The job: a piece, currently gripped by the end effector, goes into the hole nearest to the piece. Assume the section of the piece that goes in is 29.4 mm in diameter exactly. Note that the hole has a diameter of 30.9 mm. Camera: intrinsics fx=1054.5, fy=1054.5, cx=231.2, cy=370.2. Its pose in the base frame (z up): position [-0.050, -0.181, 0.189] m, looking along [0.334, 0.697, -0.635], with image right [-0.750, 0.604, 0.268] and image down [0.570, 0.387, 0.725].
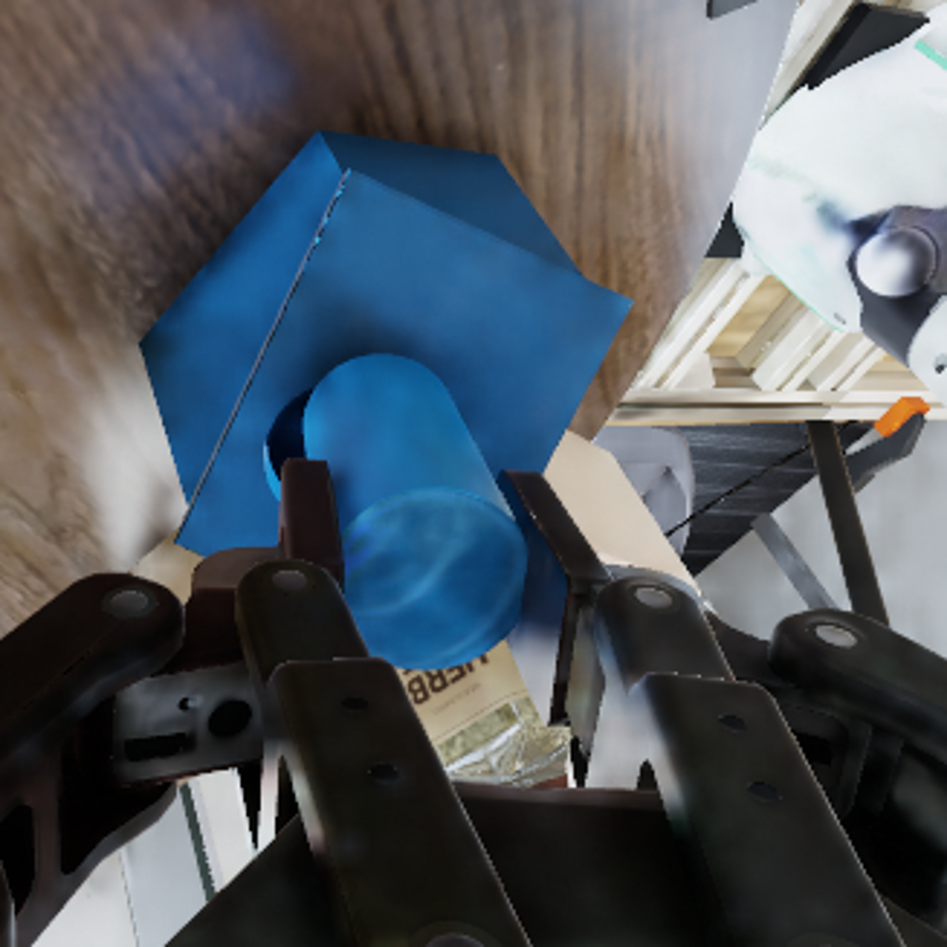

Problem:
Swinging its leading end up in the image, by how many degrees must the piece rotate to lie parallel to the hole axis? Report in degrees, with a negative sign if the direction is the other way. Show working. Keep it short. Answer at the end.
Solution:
Leading end at (378, 424)
50 mm back along its center line: (417, 548)
If it were straight, that would be at (404, 489)
The difference has a component of 60.7 px down in the image
At about 6.52 px/mm, that's 60.7 / 6.52 = 9.3 mm
Its back end leans asin(9.3 / 50) = 11° that way, so its leading end points up in the image
So: -11
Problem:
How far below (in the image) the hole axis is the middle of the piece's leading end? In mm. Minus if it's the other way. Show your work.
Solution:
Leading end at (378, 424), hole at (341, 458)
Gap along the axis ≈ 5.4 mm
Pushed straight in, it lands at (376, 419)
Its miss has a component of 39.3 px up in the image
Scale that way ≈ 4.89 px/mm
Offset = 39.3 / 4.89 = 8.0 mm
So: -8.0
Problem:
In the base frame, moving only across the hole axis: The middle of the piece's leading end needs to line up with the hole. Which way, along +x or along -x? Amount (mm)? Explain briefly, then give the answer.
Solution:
Move right ≈ -6.9 mm, along [-0.76, 0.56, 0.31]
Move down in the image ≈ 8.0 mm, along [0.61, 0.48, 0.63]
x: -6.9 × -0.76 + 8.0 × 0.61 = 10.1 mm
So: +x, 10.1 mm
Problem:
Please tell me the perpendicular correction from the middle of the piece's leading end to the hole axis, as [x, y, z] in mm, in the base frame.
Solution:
[10.2, 0.0, 2.9]
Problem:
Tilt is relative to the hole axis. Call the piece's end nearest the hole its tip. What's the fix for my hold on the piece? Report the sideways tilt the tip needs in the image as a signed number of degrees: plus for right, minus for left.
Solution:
3°
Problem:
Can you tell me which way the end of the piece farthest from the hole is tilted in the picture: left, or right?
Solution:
Right
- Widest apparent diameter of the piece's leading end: 152 px
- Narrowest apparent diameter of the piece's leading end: 139 px
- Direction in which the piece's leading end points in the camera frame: [0.01, -0.32, 0.95]
